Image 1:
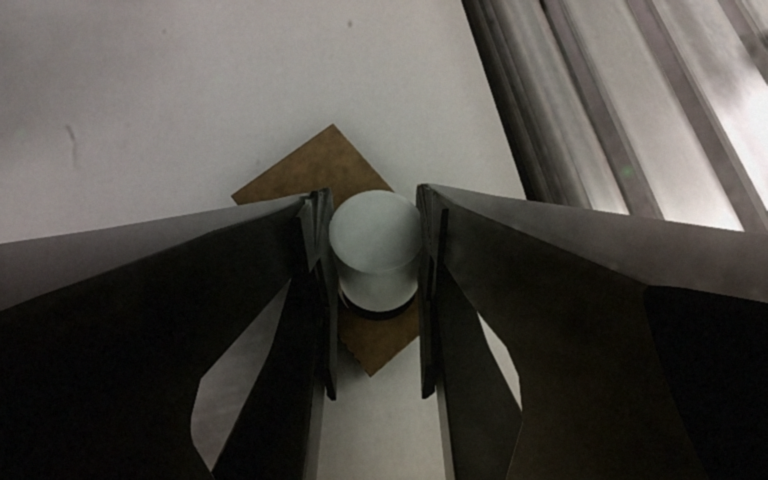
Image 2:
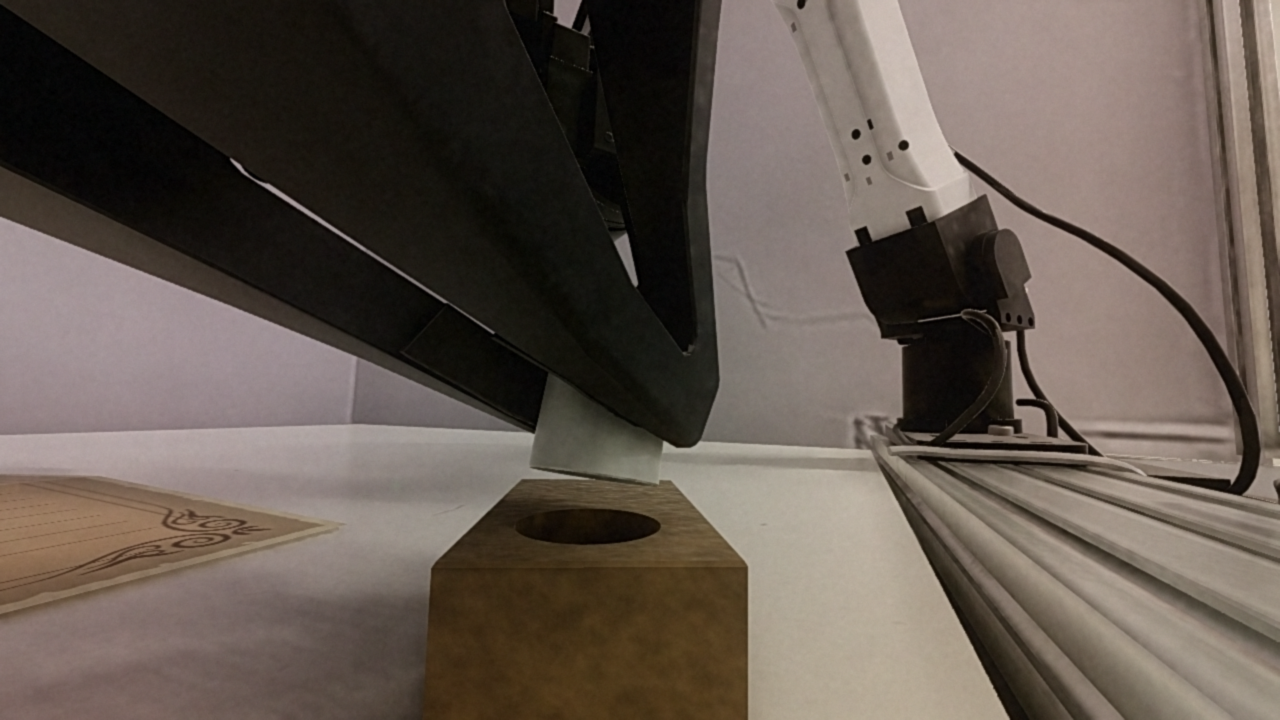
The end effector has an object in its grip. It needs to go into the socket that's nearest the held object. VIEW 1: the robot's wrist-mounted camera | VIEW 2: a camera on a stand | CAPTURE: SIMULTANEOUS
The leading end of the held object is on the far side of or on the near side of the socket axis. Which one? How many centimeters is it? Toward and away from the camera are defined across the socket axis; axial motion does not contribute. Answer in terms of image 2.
near side, 0.01 cm
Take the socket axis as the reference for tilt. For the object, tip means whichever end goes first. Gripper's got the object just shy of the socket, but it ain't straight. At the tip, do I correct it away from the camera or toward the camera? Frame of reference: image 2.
Away
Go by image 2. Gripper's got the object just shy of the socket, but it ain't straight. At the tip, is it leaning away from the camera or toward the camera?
Toward
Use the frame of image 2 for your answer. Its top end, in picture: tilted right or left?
right
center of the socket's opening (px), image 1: (378, 278)
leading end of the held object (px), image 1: (379, 272)
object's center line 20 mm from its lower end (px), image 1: (377, 231)
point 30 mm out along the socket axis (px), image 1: (375, 250)
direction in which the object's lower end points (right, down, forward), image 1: [0.01, 0.47, 0.88]
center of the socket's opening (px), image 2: (588, 523)
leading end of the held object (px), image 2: (593, 477)
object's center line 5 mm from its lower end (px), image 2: (599, 444)
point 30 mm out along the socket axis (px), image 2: (594, 325)
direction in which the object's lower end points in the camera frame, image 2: [-0.14, 0.95, -0.28]
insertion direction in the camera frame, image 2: [-0.02, 1.00, -0.09]
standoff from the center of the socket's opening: 0.69 cm
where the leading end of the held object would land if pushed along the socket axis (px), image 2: (592, 524)
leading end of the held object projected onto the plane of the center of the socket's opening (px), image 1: (379, 277)
